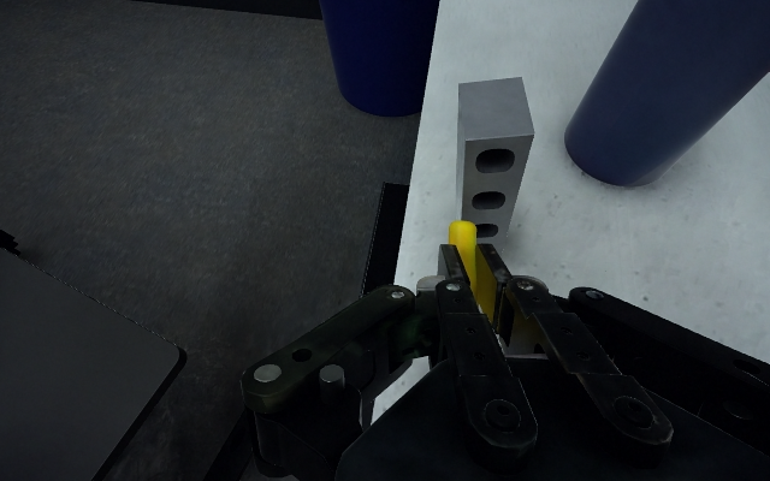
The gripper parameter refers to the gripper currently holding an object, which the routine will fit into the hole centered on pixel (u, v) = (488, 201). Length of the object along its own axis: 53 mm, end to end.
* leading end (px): (462, 222)
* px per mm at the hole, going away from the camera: 1.2
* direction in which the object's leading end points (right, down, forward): [0.06, -0.96, 0.27]
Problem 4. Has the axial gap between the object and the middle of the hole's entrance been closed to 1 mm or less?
no
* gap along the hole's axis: 6.0 mm
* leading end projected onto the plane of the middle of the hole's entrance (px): (461, 211)
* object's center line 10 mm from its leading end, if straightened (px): (464, 241)
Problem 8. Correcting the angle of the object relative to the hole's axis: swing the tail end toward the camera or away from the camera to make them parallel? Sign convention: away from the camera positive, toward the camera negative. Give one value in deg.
-12
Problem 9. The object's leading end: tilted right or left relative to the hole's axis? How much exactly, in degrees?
6° right
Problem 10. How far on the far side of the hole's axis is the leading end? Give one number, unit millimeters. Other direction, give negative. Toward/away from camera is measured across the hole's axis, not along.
5.9
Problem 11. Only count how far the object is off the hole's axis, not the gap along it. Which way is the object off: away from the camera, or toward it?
away
